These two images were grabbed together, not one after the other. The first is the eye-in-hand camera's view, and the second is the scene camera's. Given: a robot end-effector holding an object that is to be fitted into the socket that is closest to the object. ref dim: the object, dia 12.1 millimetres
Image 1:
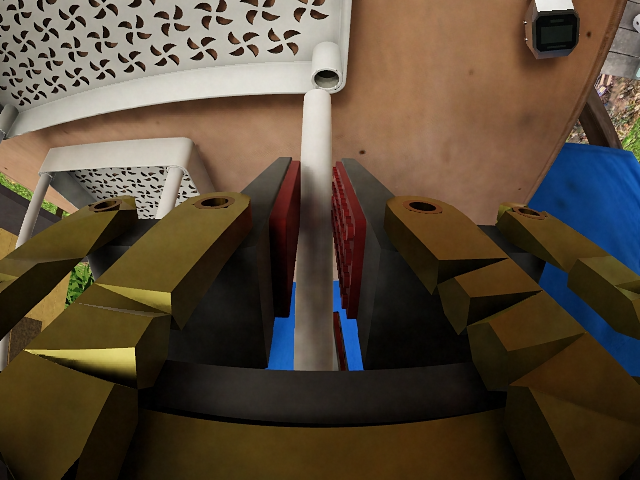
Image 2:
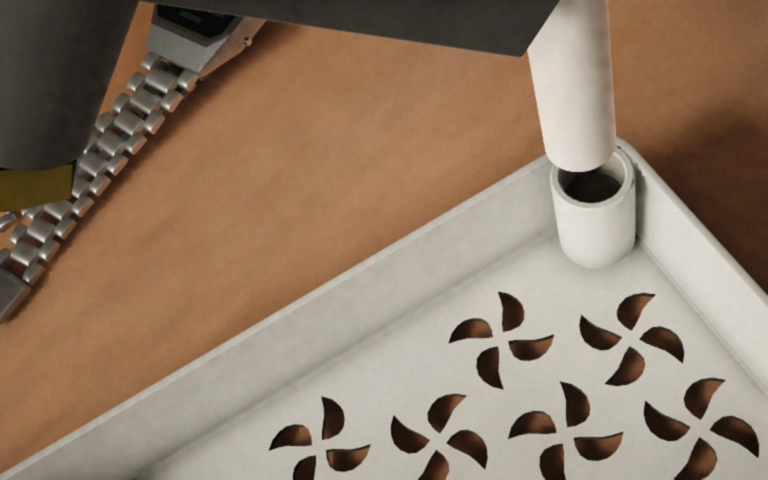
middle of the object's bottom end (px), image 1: (317, 98)
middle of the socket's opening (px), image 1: (326, 79)
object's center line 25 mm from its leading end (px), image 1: (316, 139)
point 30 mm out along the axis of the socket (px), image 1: (325, 122)
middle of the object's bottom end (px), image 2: (580, 143)
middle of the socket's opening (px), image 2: (592, 174)
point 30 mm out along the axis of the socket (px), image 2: (584, 75)
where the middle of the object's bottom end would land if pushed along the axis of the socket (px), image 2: (585, 199)
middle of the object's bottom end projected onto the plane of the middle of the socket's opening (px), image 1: (318, 73)

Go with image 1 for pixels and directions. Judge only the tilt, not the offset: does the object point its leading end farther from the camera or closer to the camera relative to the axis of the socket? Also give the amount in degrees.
0°

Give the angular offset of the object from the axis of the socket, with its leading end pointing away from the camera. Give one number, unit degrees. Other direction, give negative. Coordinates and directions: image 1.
0

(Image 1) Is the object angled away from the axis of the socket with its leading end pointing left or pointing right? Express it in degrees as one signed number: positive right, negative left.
-1

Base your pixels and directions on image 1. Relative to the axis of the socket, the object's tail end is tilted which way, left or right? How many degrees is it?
1° right

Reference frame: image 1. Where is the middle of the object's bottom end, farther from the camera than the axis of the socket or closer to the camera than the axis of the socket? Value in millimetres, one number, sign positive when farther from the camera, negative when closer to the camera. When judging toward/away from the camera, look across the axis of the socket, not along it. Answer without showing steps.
-4

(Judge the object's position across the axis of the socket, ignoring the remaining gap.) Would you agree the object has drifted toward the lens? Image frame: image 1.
Yes
